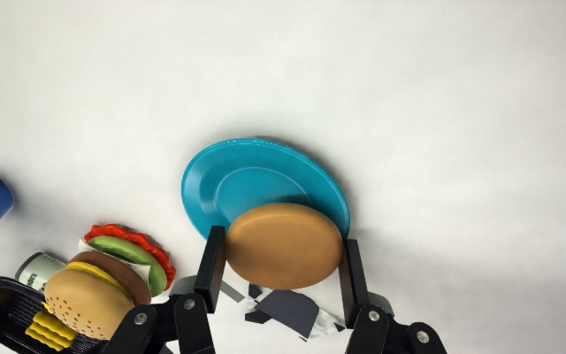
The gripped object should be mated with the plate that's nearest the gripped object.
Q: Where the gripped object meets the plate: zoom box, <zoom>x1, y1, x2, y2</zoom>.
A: <zoom>70, 14, 410, 354</zoom>
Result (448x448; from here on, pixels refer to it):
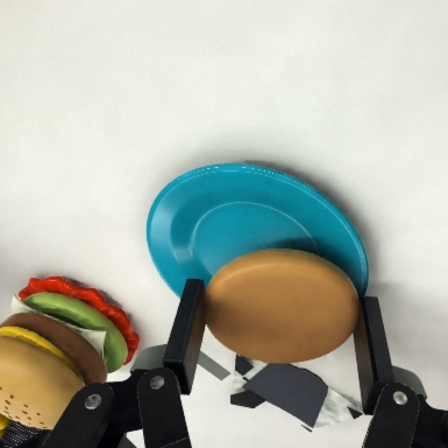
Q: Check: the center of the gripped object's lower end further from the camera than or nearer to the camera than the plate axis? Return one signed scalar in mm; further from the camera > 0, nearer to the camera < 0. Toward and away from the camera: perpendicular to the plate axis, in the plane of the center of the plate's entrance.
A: 6.8
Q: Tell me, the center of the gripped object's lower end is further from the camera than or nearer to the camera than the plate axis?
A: further
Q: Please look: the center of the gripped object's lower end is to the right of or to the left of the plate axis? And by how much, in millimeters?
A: right, 17.7 mm
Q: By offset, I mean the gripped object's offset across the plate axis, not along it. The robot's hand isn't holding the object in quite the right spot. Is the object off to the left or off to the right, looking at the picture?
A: It's off to the right.
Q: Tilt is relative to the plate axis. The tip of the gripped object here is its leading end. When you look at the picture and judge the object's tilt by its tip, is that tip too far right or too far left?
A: The tip is too far left.
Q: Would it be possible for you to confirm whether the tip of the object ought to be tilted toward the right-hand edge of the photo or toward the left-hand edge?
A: It ought to be tilted toward the right-hand edge.
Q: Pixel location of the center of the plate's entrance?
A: [250, 266]
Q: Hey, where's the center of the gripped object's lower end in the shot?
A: [281, 302]
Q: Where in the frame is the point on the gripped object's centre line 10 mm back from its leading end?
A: [280, 320]
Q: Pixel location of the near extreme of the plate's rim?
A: [276, 184]
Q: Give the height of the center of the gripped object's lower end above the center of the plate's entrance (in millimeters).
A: 7.2 mm
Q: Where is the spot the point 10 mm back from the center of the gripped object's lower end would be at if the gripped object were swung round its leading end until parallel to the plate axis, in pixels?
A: [275, 320]
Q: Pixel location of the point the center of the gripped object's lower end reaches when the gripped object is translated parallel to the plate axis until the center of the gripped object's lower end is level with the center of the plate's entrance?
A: [284, 290]
